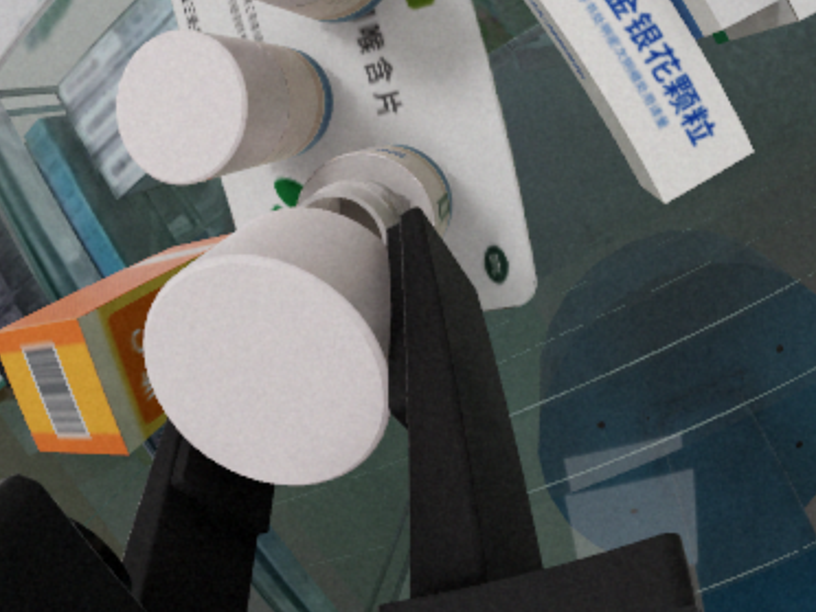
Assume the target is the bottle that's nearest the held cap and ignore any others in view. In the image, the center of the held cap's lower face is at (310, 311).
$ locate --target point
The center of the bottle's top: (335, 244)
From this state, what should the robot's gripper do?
Swing the held cap's tail end 3° to the left and 4° toward the top of the picture, pivoting on its leading end. Shift the held cap 6.2 mm to the left and 4.3 mm toward the top of the picture. Then slide it straight on.
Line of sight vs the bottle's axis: 23°
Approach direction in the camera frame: [0.32, -0.35, 0.88]
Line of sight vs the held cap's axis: 31°
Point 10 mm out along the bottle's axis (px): (321, 255)
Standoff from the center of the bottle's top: 33.6 mm
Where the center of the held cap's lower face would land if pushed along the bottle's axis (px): (360, 264)
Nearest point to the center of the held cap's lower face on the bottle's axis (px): (279, 286)
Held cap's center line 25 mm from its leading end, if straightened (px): (250, 367)
